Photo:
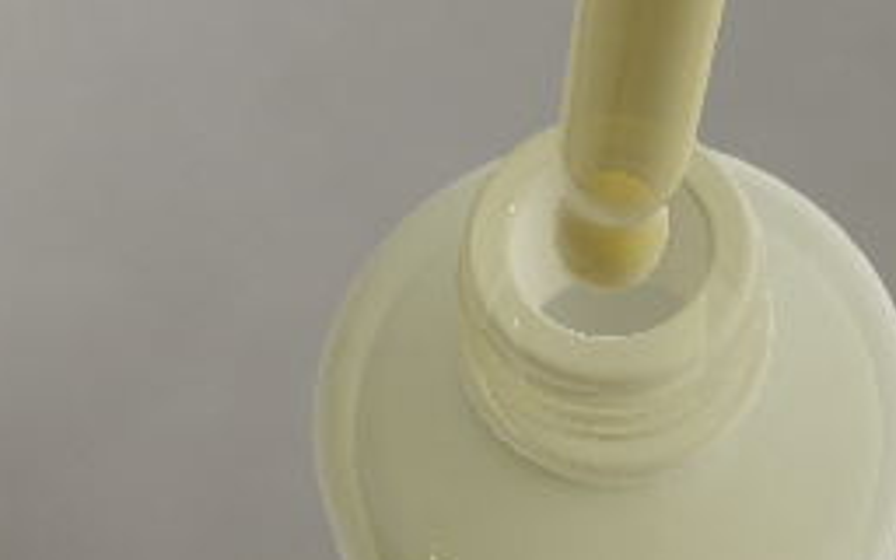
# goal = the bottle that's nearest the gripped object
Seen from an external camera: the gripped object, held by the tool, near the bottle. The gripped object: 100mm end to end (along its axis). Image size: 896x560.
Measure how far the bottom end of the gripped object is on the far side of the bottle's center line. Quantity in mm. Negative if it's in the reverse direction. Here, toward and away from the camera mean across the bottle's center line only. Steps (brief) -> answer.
Lower end at [604, 259], bottle at [609, 243]
Gap along the axis ≈ 8.9 mm
Pushed straight in, it lands at [607, 322]
Its miss has a component of 79.7 px to the near side
Scale that way ≈ 16.2 px/mm
Offset = 79.7 / 16.2 = 4.9 mm
Answer: -4.9
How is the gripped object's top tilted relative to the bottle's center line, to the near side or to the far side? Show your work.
If it were straight, the gripped object would be seen about 23° from end-on
It's seen about 30° from end-on
Its top leans 30 - 23 = 7° to the far side, so its lower end points to the near side
Answer: Far side
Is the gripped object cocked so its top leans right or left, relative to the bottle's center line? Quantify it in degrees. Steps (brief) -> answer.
Lower end at [604, 259]
20 mm back along its center line: [640, 53]
If it were straight, that would be at [596, 92]
The difference has a component of 45.5 px right
At about 20.97 px/mm, that's 45.5 / 20.97 = 2.2 mm
Its top leans asin(2.2 / 20) = 6° that way, so its lower end points left
Answer: Right, 6°
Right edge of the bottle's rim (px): [708, 238]
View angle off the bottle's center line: 24°
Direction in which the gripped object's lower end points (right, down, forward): [-0.14, 0.46, 0.88]
